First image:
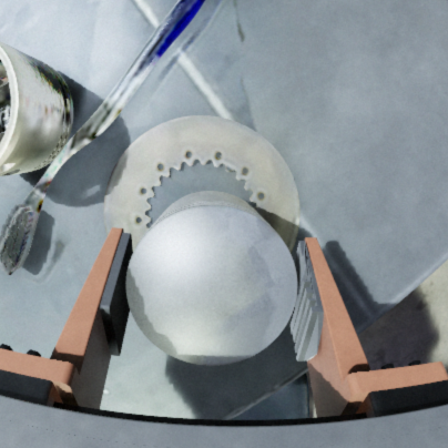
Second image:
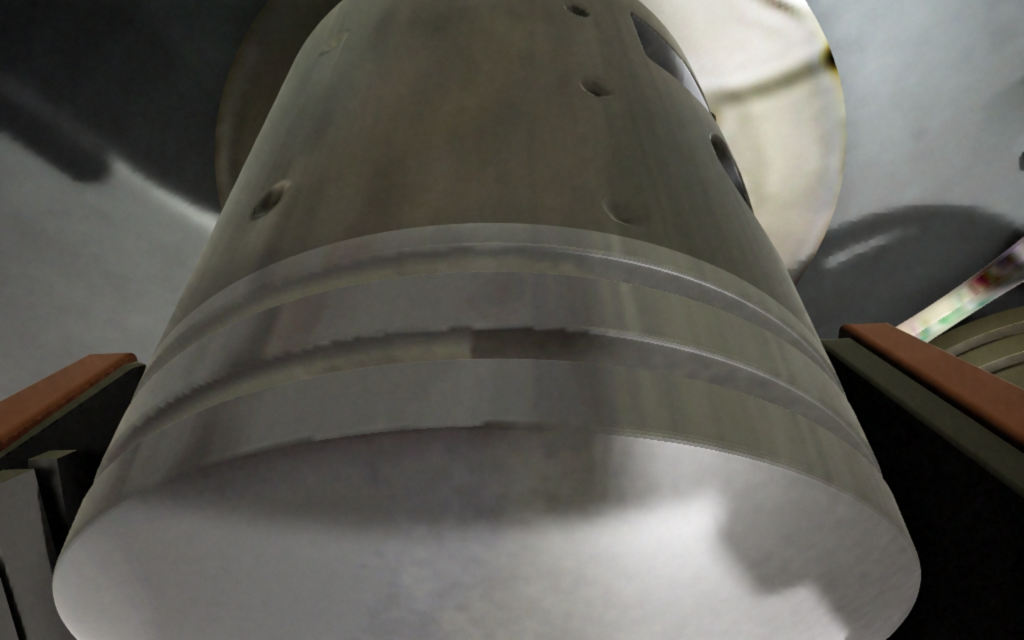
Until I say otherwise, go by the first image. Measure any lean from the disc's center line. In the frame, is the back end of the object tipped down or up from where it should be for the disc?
up

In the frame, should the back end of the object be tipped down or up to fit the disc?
down

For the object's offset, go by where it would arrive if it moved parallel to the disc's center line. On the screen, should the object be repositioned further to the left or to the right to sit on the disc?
It should be repositioned further to the left.

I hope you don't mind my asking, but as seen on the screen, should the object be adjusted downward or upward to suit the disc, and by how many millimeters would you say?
Upward, 15.3 mm

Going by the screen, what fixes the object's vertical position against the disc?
Bring it higher
